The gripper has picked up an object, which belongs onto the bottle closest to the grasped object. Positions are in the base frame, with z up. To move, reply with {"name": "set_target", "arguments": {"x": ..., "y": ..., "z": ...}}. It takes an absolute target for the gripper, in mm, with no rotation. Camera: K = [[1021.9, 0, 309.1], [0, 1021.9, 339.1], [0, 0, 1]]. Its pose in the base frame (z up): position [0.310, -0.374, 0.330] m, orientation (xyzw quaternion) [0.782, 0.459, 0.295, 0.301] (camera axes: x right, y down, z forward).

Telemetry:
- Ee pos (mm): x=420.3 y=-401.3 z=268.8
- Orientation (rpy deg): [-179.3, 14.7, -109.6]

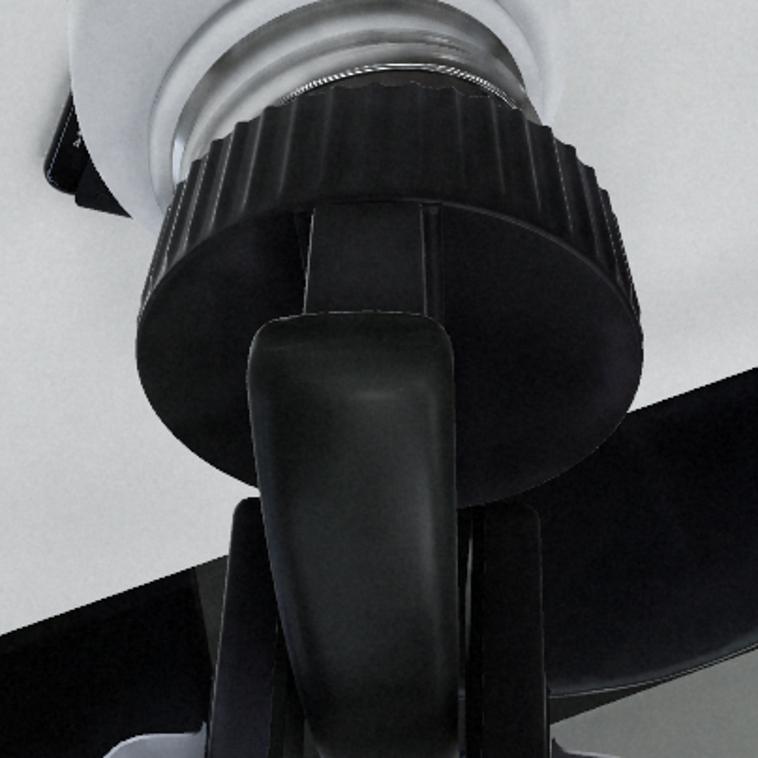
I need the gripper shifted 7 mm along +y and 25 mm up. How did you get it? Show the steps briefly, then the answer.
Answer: Now at x=420.3 y=-401.3 z=268.8
Move by x=0.0 y=7.0 z=25.0
x: 420.3 + 0.0 = 420.3
y: -401.3 + 7.0 = -394.3
z: 268.8 + 25.0 = 293.8
=> {"name": "set_target", "arguments": {"x": 420.3, "y": -394.3, "z": 293.8}}
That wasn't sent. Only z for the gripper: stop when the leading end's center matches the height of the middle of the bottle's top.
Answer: {"name": "set_target", "arguments": {"x": 420.3, "y": -401.3, "z": 257.7}}
